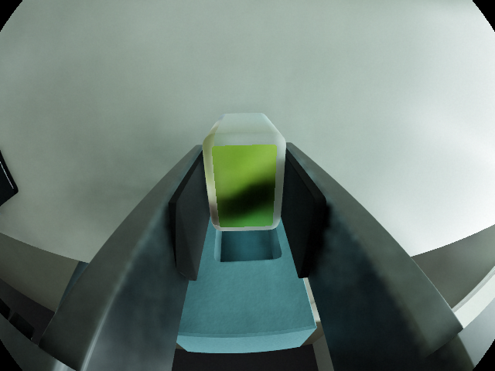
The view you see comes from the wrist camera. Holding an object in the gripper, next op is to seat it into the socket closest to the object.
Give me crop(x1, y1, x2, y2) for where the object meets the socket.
crop(70, 90, 350, 370)
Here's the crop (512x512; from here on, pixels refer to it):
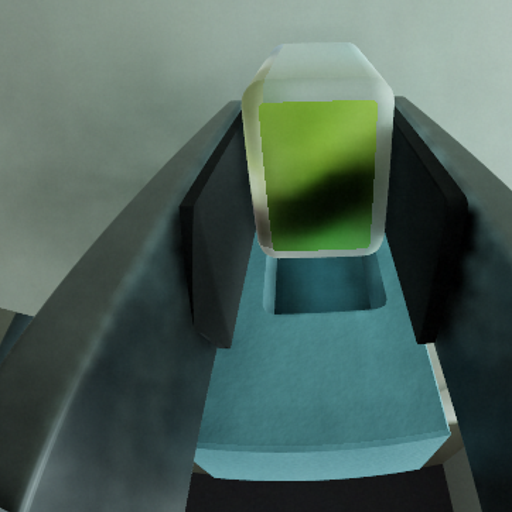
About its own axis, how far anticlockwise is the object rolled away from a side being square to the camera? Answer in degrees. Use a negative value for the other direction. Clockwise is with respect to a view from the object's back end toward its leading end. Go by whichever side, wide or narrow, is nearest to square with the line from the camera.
0.4
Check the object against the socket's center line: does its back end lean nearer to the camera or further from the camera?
further
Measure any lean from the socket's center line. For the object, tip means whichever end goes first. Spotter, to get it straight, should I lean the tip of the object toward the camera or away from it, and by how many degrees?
Away from the camera, 3.5°
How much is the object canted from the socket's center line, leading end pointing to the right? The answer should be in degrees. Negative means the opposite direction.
0.2
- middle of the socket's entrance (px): [320, 237]
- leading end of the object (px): [319, 198]
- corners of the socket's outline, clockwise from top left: [273, 187], [358, 184], [389, 308], [261, 314]
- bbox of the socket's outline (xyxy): [261, 184, 389, 314]
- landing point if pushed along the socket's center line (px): [320, 240]
